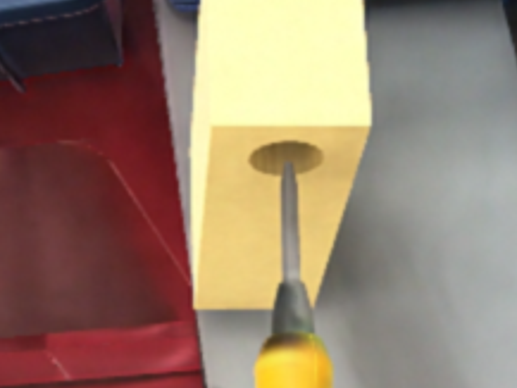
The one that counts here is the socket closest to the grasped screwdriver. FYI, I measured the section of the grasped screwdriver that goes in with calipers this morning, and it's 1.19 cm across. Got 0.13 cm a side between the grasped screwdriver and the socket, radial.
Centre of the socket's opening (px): (286, 158)
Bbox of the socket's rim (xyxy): [248, 141, 324, 175]
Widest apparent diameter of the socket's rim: 76 px
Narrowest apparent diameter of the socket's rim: 34 px
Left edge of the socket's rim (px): (248, 160)
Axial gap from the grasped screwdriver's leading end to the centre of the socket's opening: 1 mm
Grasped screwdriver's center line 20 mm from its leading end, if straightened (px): (293, 258)
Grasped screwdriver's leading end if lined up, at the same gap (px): (286, 165)
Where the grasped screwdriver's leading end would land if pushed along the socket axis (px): (287, 156)
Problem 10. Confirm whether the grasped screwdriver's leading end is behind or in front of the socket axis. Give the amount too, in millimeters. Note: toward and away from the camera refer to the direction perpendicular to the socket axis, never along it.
In front, 1 mm
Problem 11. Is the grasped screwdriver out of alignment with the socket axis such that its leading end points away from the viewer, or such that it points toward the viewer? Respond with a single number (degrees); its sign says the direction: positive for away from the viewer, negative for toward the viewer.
4
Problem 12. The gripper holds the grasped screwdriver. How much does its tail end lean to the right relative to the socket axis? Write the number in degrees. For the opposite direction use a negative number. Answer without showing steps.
-1
